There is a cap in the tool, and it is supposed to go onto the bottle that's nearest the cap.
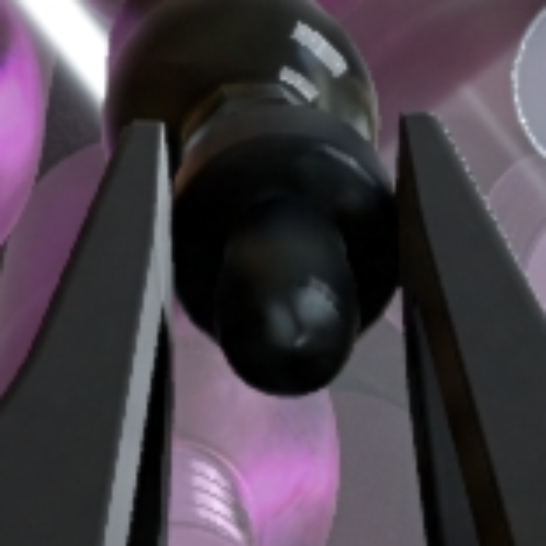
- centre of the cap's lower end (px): [283, 211]
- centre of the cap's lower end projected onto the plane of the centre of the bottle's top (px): [258, 149]
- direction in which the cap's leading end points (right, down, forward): [0.01, -0.11, 0.99]
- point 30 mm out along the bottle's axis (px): [283, 236]
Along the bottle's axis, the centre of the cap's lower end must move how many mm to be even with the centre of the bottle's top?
Can't tell exactly from nearly end-on: probably 21 to 43 mm. A look from the side would settle it.
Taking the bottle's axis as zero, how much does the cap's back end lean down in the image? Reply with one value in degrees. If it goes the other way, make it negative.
4
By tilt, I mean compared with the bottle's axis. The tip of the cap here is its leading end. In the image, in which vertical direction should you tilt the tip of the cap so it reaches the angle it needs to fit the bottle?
Down
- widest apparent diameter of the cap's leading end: 227 px
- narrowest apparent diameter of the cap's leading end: 219 px
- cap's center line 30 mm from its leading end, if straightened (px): [319, 302]
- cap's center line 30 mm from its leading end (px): [287, 325]
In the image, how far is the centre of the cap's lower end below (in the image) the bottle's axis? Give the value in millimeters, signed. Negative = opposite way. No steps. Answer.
-2
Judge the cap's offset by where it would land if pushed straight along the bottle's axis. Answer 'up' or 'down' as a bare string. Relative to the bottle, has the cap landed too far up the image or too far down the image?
up
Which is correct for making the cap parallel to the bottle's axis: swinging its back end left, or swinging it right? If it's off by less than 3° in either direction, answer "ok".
right
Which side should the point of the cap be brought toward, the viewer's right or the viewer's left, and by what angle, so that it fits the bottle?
The viewer's left, 5°
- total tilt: 6°
